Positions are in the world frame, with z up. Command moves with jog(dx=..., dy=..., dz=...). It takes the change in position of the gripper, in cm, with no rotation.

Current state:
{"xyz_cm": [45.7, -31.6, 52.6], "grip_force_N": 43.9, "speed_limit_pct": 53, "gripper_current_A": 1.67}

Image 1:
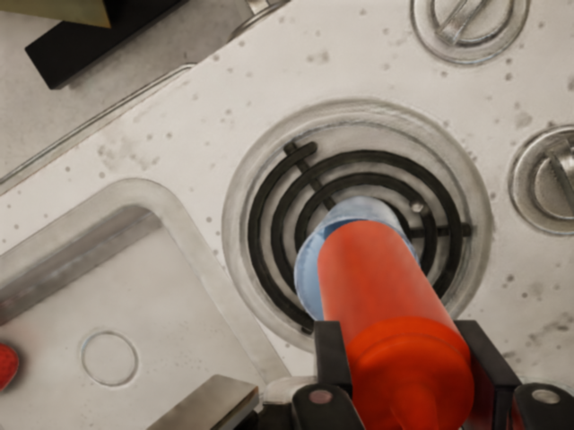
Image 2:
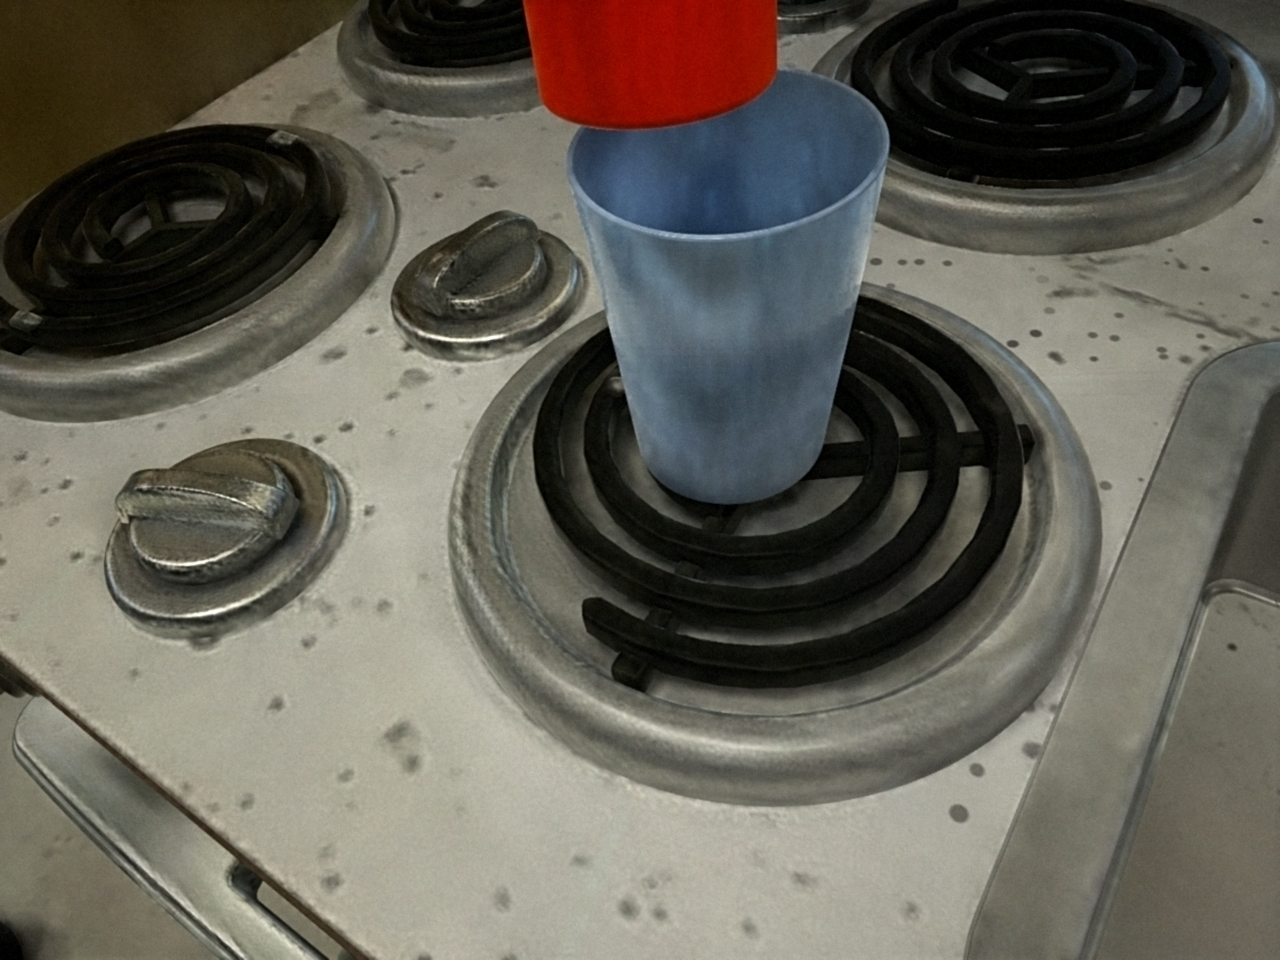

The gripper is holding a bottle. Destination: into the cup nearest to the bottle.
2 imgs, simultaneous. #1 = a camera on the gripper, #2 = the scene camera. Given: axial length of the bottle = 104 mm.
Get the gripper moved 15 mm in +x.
jog(dx=1.5, dy=0.0, dz=0.0)
